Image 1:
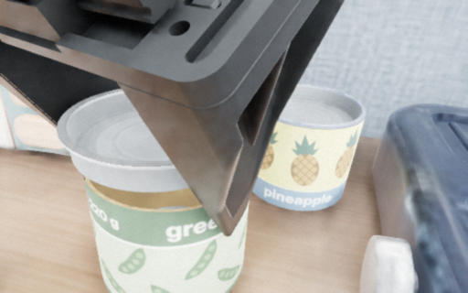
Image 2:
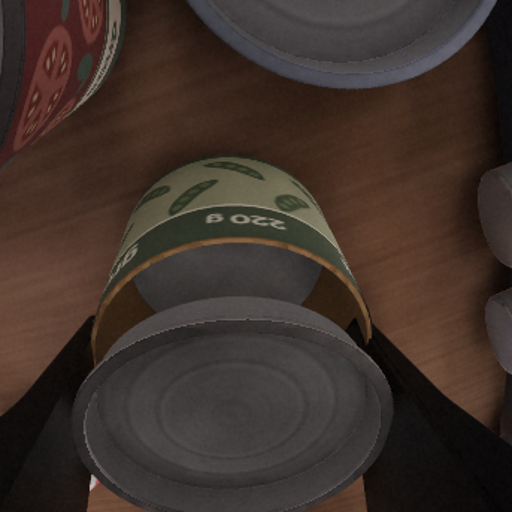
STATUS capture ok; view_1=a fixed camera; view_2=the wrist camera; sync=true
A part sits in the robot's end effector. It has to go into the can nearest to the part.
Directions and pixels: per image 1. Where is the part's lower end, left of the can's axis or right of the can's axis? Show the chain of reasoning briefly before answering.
Leading end at (160, 143), can at (171, 158)
Gap along the axis ≈ 8.4 mm
Pushed straight in, it lands at (161, 163)
Its miss has a component of 10.5 px left
Scale that way ≈ 2.68 px/mm
Offset = 10.5 / 2.68 = 3.9 mm
So: Left
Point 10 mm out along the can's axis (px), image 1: (170, 135)
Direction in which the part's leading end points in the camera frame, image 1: [-0.06, 0.87, 0.49]
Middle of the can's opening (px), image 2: (233, 364)
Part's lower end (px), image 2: (232, 408)
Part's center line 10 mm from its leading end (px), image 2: (234, 444)
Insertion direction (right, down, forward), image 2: [0.00, -0.37, 0.93]
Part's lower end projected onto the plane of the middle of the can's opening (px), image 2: (230, 381)
